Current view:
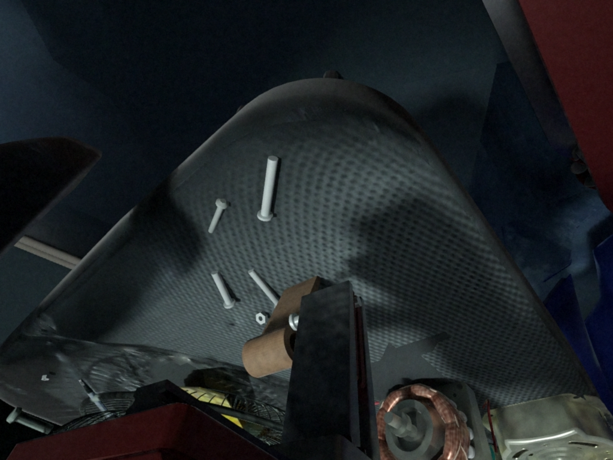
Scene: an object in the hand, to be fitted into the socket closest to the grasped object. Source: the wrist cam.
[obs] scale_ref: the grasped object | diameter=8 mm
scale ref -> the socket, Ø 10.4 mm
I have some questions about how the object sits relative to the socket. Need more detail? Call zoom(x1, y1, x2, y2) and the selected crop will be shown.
zoom(250, 280, 360, 390)
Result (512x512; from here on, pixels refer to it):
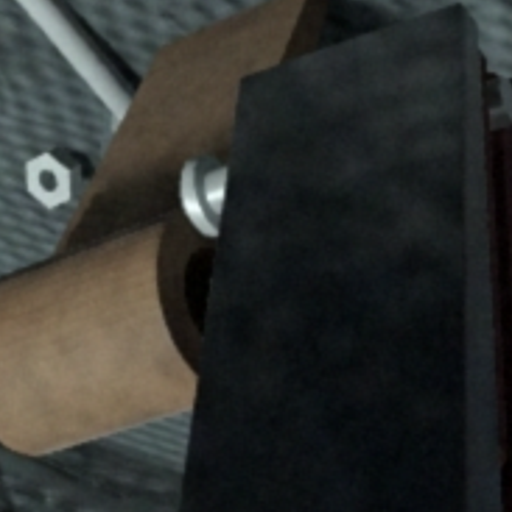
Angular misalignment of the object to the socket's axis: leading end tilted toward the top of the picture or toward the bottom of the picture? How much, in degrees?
Up, 3°
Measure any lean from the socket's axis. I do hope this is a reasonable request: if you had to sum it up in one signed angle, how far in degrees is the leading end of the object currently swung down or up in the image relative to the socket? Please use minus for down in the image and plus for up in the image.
+3°
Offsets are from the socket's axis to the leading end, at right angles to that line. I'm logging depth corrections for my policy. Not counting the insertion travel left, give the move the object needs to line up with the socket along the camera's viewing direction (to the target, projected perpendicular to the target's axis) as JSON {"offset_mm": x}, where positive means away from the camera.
{"offset_mm": 2}
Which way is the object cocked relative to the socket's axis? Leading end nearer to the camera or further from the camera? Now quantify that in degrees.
Nearer, 6°
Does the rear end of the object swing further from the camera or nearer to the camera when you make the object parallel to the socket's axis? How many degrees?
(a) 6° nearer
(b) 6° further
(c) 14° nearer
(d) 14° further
a
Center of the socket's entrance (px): (216, 297)
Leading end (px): (193, 199)
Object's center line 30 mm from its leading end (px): (461, 115)
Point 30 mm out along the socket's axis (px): (467, 211)
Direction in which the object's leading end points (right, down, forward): [-0.86, 0.36, 0.37]
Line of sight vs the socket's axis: 55°
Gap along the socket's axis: 3 mm
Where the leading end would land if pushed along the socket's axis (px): (172, 207)
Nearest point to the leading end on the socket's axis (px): (237, 290)
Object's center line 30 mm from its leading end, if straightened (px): (443, 104)
